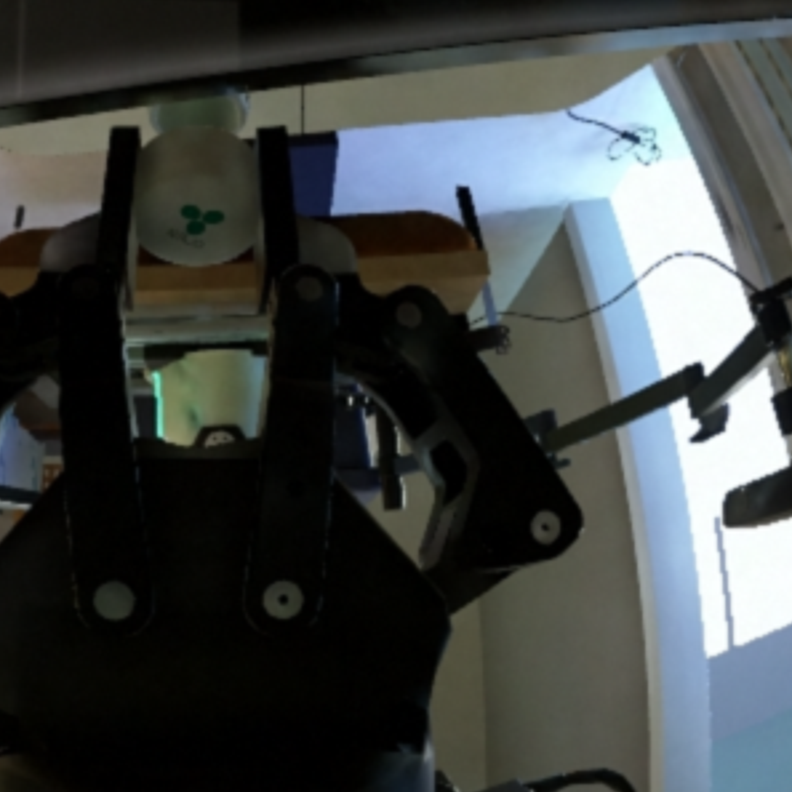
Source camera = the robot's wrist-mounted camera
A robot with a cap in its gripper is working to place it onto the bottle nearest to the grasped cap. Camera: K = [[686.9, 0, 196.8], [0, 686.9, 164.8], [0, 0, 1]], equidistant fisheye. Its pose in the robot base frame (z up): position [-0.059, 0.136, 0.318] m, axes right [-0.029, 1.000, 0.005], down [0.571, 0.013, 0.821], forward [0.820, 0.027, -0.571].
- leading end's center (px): (196, 171)
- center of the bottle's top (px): (198, 118)
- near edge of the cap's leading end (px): (196, 122)
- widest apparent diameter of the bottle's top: 98 px
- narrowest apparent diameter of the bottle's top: 61 px
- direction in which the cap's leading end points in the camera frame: [-0.01, -0.67, 0.74]
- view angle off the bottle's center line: 51°
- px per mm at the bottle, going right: 4.0
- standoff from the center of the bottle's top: 16.4 mm
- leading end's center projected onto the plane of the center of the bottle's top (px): (196, 117)
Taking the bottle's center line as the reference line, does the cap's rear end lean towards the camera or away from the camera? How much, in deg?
towards, 13°
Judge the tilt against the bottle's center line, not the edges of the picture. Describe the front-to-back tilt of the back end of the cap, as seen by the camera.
Leaning toward the camera
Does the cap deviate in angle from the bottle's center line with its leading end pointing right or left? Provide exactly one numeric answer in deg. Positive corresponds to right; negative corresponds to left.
0
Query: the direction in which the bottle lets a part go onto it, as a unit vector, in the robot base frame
[0.00, 0.00, -1.00]
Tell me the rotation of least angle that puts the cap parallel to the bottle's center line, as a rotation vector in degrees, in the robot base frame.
[0, 13, 0]
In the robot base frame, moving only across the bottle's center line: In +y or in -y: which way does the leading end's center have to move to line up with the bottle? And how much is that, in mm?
+y, 0.4 mm
